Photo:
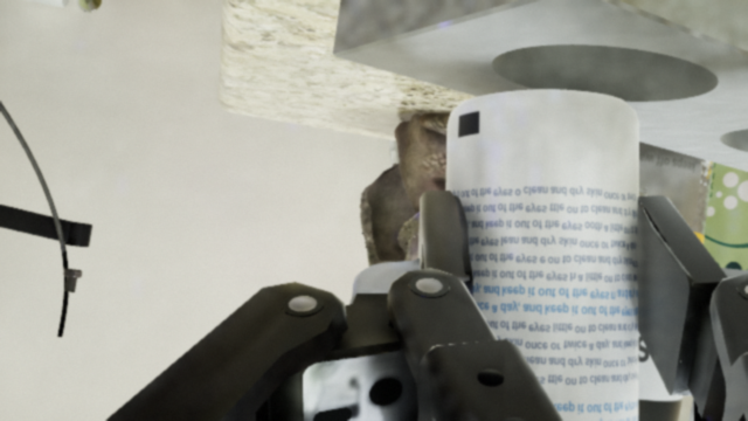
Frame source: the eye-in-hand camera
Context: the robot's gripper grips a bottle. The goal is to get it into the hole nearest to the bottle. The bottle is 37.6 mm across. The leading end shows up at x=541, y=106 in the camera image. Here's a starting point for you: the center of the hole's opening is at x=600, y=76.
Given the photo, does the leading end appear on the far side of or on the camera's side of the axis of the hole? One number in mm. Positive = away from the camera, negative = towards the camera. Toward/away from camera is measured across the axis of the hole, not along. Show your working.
Leading end at x=541, y=106, hole at x=600, y=76
Gap along the axis ≈ 4.2 mm
Pushed straight in, it lands at x=544, y=85
Its miss has a component of 14.9 px away from the camera
Scale that way ≈ 1.22 px/mm
Offset = 14.9 / 1.22 = 12.2 mm
=> 12.2

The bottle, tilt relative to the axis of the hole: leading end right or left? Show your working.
Leading end at x=541, y=106
30 mm back along its center line: x=539, y=255
If it were straight, that would be at x=521, y=253
The difference has a component of 17.9 px right
At about 5.12 px/mm, that's 17.9 / 5.12 = 3.5 mm
Its tail end leans asin(3.5 / 30) = 7° that way, so its leading end points left
=> Left
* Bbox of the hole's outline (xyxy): [491, 44, 717, 101]
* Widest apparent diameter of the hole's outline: 227 px
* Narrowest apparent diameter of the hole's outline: 54 px
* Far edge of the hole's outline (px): x=594, y=99
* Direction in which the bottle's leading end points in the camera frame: [0.03, -1.00, 0.08]
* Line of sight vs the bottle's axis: 78 degrees
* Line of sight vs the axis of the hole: 76 degrees
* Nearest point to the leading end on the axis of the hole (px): x=598, y=98
